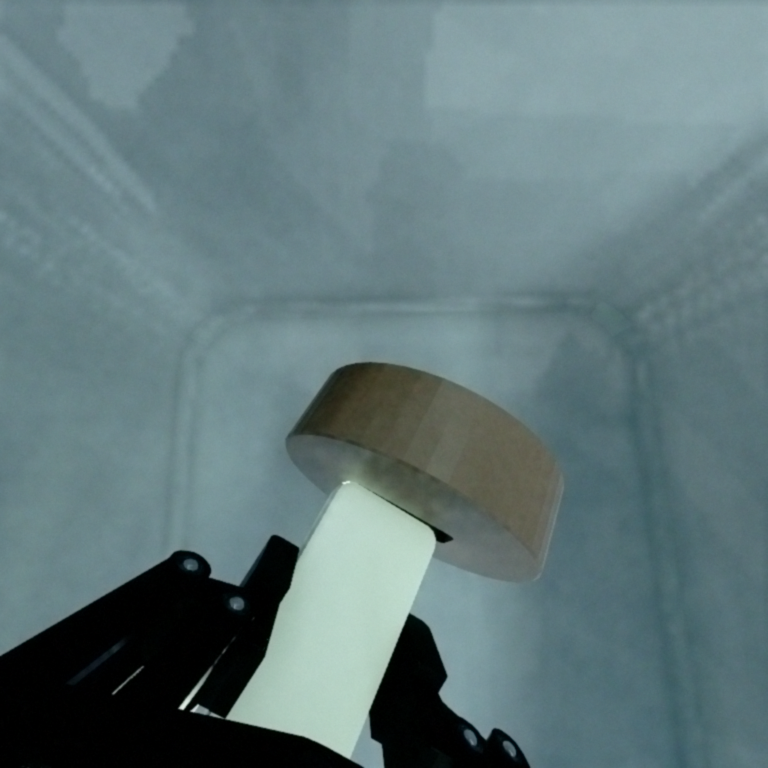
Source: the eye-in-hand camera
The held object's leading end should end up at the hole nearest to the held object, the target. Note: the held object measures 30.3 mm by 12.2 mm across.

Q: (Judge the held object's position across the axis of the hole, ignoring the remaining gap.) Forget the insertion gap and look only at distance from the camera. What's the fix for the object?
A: Move it away from the camera.
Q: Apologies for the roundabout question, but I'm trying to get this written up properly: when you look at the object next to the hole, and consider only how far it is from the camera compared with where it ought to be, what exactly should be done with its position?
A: Move it farther from the camera
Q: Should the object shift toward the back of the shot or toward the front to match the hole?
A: Toward the back
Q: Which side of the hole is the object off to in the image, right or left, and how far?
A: Left, 3.7 mm
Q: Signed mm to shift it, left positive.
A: -3.7 mm
